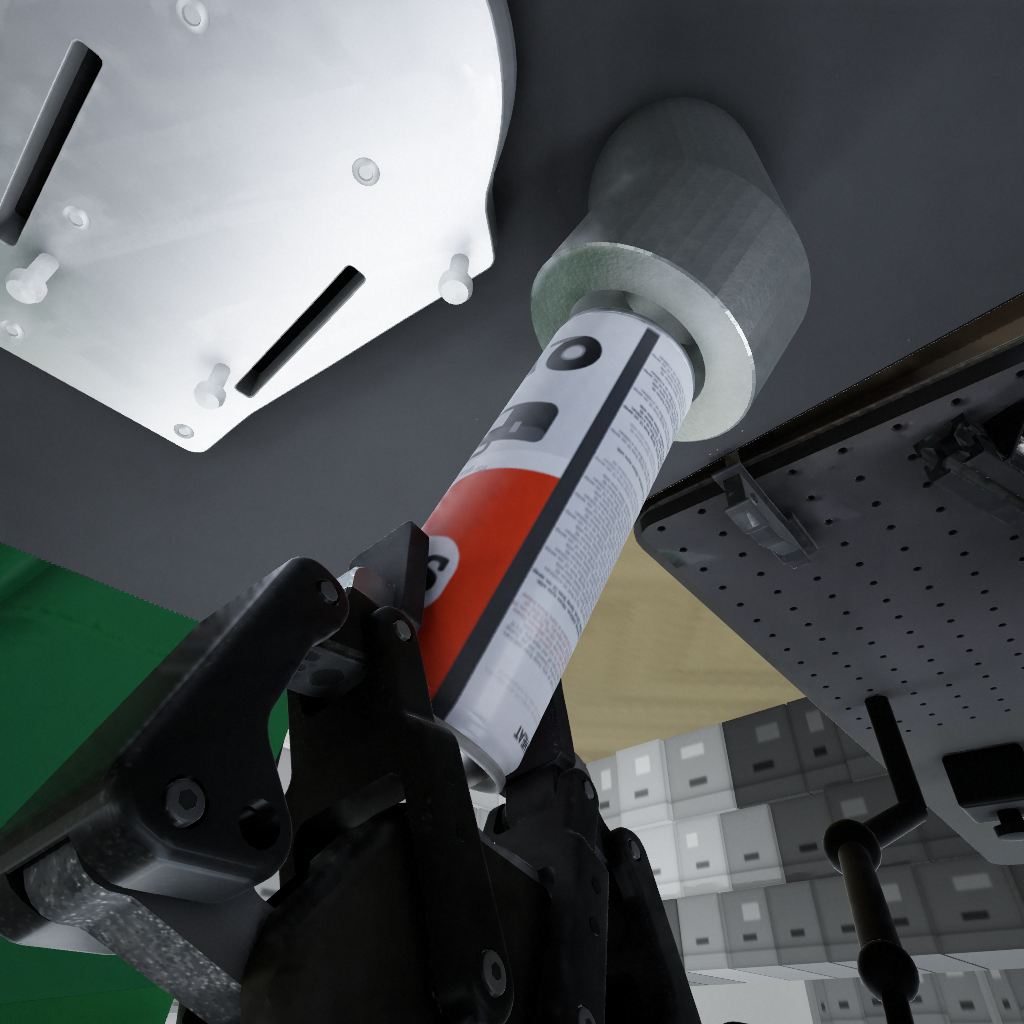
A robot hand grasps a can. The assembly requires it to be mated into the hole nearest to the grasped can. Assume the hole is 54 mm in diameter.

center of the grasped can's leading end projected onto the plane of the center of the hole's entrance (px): (633, 355)
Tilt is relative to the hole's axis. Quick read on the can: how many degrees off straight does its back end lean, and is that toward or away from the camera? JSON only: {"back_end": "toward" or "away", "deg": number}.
{"back_end": "toward", "deg": 9}
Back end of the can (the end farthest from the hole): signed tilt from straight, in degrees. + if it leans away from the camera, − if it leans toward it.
-9°
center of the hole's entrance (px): (633, 354)
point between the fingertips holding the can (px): (459, 608)
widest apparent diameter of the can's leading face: 149 px
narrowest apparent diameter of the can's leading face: 109 px
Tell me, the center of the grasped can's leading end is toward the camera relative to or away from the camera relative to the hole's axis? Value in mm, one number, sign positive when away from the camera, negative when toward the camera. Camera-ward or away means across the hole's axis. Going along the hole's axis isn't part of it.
0.3
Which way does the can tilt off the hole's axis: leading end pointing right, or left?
left
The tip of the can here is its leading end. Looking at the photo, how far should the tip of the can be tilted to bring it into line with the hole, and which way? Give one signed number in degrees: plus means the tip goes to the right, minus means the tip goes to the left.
4°
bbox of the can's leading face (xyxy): [554, 305, 695, 425]
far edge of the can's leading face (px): (593, 411)
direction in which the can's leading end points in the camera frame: [0.45, -0.74, 0.50]
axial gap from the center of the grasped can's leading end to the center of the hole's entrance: 8.0 mm
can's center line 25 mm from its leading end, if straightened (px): (585, 420)
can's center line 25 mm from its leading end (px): (594, 418)
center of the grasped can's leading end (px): (622, 370)
